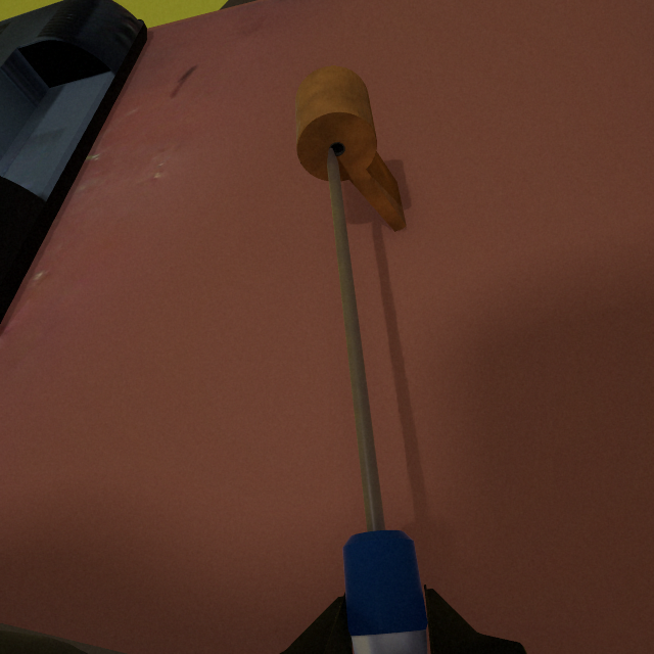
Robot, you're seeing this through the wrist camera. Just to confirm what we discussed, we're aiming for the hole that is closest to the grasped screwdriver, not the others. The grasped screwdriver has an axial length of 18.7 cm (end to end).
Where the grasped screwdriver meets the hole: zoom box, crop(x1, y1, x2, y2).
crop(270, 130, 380, 240)
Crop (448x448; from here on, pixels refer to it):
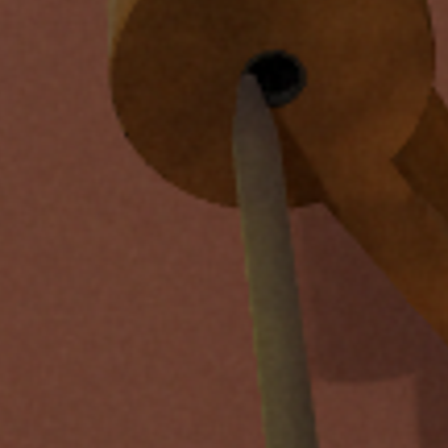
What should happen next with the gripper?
Swing the grasped screwdriver's rear end 3.0° towards the camera, pivoting on its leading end. Shift the grasped screwdriver 2.2 mm right. Then guide it straight in.
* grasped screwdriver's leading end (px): (248, 81)
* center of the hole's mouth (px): (273, 79)
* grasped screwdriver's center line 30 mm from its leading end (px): (277, 323)
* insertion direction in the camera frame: [-0.05, -0.82, 0.57]
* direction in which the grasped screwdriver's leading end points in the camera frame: [-0.07, -0.85, 0.53]
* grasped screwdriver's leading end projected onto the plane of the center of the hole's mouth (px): (248, 79)
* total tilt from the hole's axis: 3.1°
